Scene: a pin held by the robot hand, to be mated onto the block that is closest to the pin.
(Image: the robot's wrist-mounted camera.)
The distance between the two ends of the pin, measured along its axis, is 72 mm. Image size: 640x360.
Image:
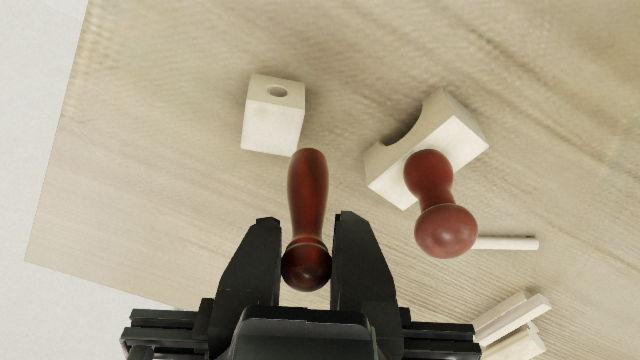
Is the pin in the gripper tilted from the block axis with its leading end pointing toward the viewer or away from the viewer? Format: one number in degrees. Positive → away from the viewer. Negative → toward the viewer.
3
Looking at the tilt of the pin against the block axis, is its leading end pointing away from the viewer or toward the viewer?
away
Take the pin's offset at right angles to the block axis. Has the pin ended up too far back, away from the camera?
Yes
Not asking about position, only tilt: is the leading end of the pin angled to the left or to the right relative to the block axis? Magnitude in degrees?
0 degrees
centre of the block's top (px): [271, 131]
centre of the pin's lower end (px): [308, 162]
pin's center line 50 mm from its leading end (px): [306, 239]
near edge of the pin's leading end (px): [310, 146]
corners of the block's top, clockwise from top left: [246, 100], [305, 111], [294, 158], [239, 149]
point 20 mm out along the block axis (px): [267, 155]
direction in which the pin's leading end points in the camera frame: [-0.01, -0.61, 0.79]
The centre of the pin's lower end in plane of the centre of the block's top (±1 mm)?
no
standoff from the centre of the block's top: 0.0198 m
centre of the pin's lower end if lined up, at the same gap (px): [268, 155]
